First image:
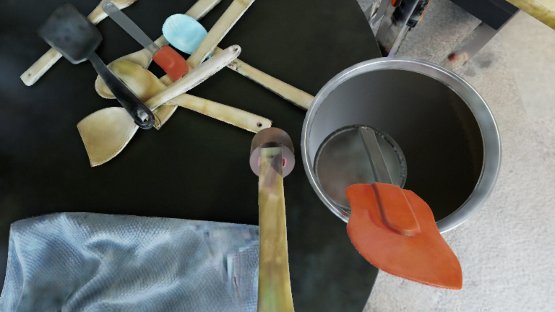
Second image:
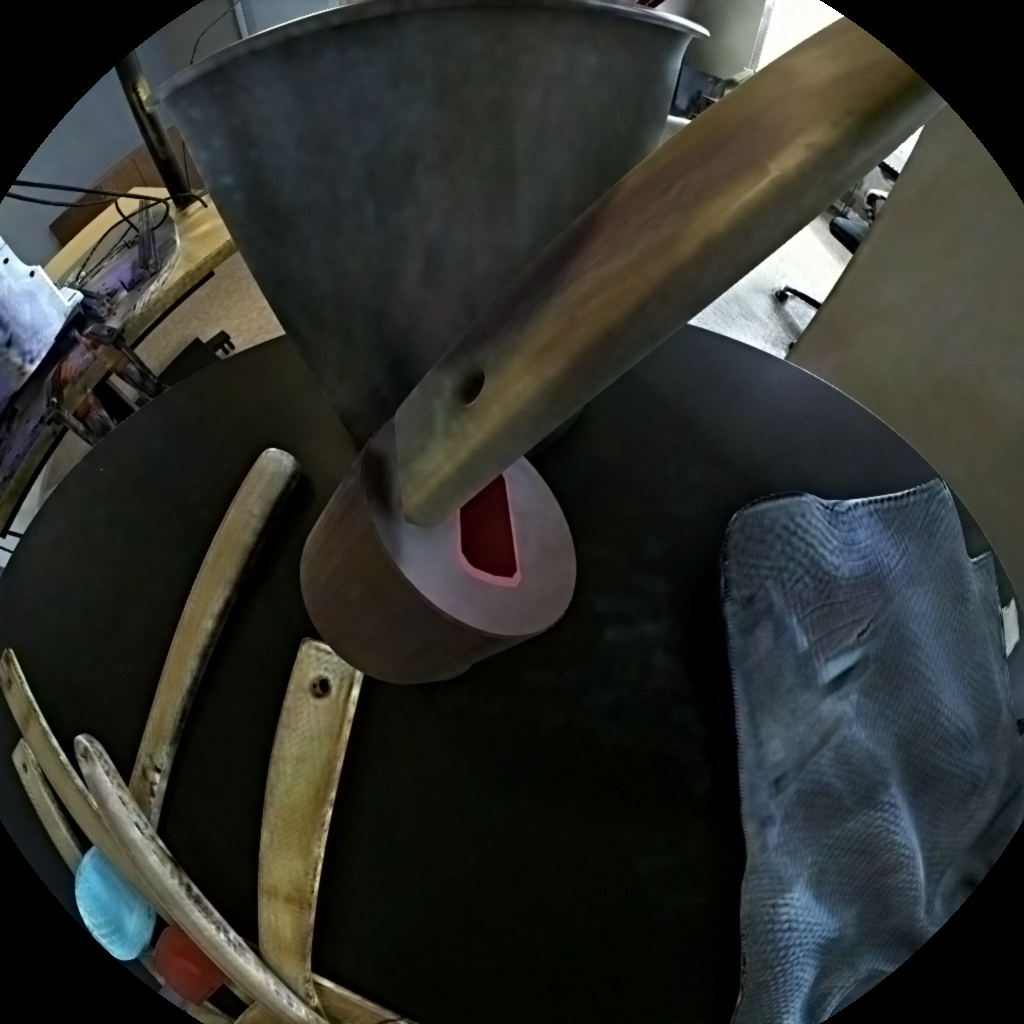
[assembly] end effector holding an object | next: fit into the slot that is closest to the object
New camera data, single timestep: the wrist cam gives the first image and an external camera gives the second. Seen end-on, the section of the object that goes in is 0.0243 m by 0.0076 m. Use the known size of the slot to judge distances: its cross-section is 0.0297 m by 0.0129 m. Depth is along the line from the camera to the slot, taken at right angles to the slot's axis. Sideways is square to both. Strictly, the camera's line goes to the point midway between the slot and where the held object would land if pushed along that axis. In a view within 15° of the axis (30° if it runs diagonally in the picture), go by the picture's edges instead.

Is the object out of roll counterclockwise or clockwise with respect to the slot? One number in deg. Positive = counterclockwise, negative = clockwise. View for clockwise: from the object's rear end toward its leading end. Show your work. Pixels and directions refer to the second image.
Across its leading end, its midline runs from (393, 465) to (426, 473)
Matched to the slot, that would run from (393, 462) to (427, 476)
So it's rolled about 10° counterclockwise
So: 10
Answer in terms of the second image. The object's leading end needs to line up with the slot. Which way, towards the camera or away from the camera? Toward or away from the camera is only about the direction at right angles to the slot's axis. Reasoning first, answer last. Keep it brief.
The second image: leading end at (410, 469), slot at (485, 509)
The first image: leading end at (271, 149), slot at (272, 162)
Let g be the gap along the axis, d the offset away from the second image's camera, and s the offset downward in the second image
s ≈ -14.8 mm
In the second image it looks -5.4 mm out along the axis: 0.79 g + 0.61 d + 0.07 s = -5.4
In the first image it looks -0.2 mm across the axis (right is positive): 0.74 d - 0.67 s = -0.2
Solving: g = 5.0 mm, d = -13.7 mm
So: Away
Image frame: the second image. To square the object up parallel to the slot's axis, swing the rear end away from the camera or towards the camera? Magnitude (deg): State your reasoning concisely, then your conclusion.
Leading end at (410, 469)
50 mm back along its center line: (645, 230)
If it were straight, that would be at (644, 230)
The difference has a component of 0.5 px towards the camera
At about 1.35 px/mm, that's 0.5 / 1.35 = 0.4 mm
Its rear end leans asin(0.4 / 50) = 0° that way
So: 0 degrees
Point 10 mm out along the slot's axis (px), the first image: (272, 166)
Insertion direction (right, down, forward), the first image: [-0.04, -0.52, 0.86]
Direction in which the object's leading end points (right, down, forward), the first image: [-0.03, -0.51, 0.86]
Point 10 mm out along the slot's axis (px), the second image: (518, 482)
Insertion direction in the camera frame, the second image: [-0.64, 0.50, 0.58]
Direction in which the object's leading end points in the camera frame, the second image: [-0.64, 0.50, 0.58]
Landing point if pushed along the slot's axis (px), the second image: (396, 486)
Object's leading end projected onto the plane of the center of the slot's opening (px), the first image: (271, 147)
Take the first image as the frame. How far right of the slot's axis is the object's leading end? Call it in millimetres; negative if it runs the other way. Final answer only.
-0.2
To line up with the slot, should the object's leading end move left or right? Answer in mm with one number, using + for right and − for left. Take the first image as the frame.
0.2
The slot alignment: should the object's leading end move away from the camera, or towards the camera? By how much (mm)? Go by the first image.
Away, 20.2 mm
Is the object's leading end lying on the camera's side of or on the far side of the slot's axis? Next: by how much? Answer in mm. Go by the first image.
Camera's side, 20.2 mm
